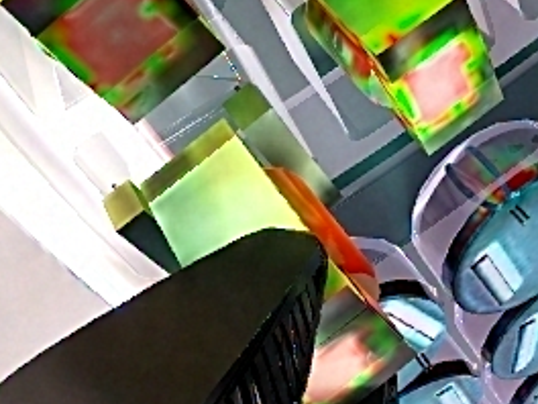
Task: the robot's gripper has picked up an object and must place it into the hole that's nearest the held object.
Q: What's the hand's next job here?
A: Swing the object's back end 3° left, pivoting on its leading end. Twist it 6° clockwise, as seen from its back end. Then slide it straight in.
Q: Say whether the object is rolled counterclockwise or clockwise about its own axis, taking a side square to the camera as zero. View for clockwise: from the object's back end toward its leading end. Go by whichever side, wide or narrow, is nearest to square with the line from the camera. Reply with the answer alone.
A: counterclockwise
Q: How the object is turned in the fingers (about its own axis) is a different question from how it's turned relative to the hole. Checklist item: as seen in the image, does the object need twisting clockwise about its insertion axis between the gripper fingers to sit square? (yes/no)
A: Yes
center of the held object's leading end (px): (208, 171)
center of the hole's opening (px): (202, 160)
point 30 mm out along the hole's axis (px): (258, 262)
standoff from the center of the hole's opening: 3 mm
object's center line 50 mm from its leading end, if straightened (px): (314, 361)
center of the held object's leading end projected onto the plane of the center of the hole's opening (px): (202, 160)
